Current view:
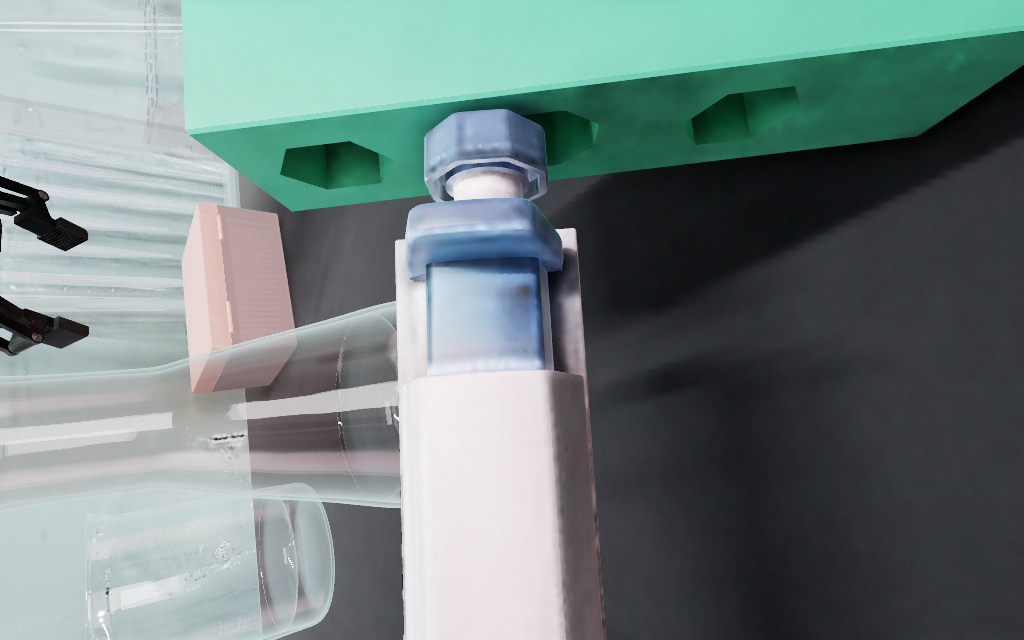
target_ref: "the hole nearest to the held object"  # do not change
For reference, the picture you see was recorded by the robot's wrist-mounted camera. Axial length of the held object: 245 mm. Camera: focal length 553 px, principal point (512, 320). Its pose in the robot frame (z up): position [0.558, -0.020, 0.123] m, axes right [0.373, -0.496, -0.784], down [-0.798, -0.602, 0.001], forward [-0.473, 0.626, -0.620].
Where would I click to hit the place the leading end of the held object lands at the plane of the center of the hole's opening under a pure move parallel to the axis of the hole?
(484, 132)

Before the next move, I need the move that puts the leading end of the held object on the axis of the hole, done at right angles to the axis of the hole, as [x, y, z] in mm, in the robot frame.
[0.5, -0.4, -9.8]

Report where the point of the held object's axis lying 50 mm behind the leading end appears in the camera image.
(501, 490)

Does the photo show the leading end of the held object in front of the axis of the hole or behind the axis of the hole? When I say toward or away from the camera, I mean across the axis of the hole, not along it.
In front

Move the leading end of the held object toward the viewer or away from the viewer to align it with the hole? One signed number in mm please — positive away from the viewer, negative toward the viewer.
6

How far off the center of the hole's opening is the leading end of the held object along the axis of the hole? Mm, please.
1 mm

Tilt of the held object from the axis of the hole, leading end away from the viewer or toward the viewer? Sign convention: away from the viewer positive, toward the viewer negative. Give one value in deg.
4

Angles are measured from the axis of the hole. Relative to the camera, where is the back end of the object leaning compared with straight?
Toward the camera

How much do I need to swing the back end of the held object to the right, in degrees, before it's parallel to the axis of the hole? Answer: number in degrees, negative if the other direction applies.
3

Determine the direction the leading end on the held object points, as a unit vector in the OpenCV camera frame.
[-0.05, -0.98, 0.21]

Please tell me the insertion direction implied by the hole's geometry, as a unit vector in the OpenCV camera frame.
[-0.11, -0.99, 0.13]

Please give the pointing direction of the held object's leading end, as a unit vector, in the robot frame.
[0.66, 0.74, -0.09]

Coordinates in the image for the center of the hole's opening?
(537, 143)
